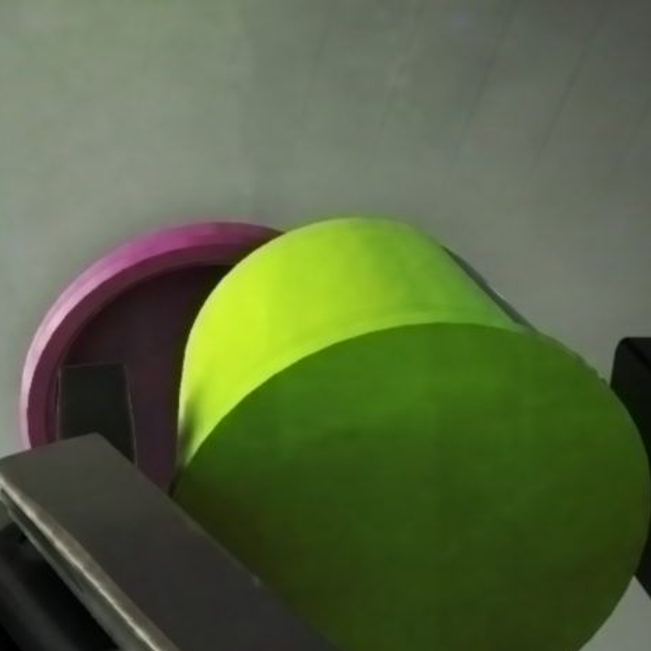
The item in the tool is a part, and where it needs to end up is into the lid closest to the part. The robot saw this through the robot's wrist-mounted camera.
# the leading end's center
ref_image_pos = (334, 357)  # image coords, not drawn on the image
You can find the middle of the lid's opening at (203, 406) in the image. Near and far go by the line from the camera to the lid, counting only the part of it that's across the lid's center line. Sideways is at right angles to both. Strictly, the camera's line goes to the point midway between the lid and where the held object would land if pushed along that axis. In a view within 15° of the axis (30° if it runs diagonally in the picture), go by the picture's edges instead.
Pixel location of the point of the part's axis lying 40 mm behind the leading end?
(404, 504)
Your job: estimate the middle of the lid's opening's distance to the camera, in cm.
21.3 cm
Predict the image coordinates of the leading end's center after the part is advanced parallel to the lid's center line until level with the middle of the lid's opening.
(312, 307)
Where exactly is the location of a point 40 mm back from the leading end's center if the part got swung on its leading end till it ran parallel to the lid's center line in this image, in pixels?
(403, 516)
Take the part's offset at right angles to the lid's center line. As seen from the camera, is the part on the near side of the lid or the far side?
near
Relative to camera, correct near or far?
Far
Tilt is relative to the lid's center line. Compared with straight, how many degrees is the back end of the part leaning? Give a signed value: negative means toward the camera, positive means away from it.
-2°
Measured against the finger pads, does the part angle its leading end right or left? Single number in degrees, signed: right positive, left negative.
0
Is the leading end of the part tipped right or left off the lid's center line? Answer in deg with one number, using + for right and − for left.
-1
